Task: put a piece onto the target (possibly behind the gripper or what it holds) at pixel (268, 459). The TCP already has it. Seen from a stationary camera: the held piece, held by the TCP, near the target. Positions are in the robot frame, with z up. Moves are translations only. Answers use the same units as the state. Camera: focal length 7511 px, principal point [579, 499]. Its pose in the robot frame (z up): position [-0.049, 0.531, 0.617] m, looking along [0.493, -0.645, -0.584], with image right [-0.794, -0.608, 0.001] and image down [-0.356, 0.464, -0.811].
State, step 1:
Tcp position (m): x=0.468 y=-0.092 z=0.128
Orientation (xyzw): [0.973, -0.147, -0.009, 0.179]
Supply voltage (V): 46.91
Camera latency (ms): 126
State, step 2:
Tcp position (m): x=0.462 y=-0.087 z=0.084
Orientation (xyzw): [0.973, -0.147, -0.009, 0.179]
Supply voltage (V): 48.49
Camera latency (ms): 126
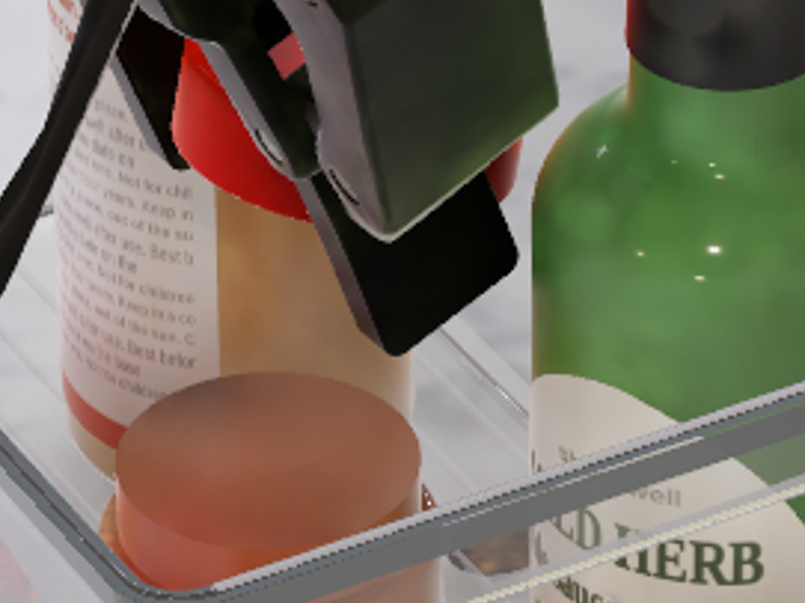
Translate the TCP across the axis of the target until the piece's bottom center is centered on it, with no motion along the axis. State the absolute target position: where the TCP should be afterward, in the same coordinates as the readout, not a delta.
x=0.463 y=-0.071 z=0.084
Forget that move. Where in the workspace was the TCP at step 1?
x=0.468 y=-0.092 z=0.128
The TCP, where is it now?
x=0.462 y=-0.087 z=0.084
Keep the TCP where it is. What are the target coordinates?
x=0.462 y=-0.087 z=0.084
